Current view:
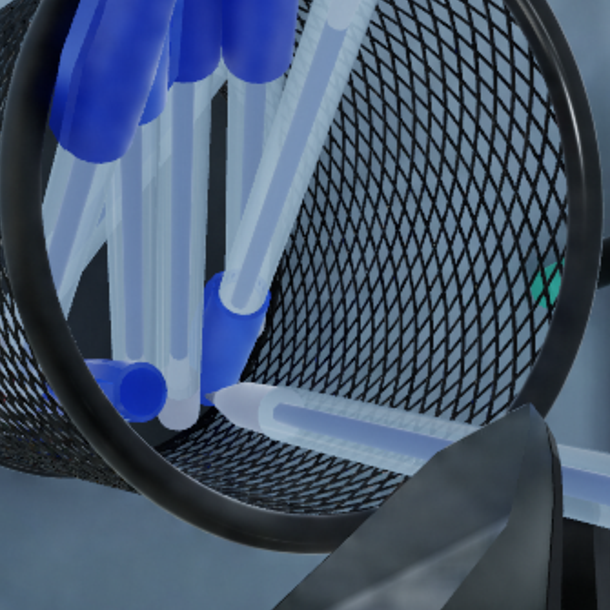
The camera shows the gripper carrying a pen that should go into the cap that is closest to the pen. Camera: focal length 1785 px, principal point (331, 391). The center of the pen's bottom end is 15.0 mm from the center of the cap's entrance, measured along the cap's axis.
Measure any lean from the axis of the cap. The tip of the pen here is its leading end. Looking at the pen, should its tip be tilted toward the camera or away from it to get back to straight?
toward

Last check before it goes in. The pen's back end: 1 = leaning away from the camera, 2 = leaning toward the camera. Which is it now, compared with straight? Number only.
2

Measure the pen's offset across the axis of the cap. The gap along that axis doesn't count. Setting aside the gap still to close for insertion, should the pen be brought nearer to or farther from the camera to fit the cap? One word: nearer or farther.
nearer

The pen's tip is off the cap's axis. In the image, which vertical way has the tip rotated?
Up

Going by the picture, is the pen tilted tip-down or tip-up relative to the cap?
tip-up
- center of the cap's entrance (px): (141, 392)
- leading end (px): (206, 395)
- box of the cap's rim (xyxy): [119, 367, 162, 416]
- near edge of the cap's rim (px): (118, 390)
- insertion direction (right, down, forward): [-0.55, -0.03, 0.84]
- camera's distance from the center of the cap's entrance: 27.7 cm
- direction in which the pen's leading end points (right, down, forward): [-0.48, -0.10, 0.87]
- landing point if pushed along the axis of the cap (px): (159, 392)
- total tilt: 6 degrees
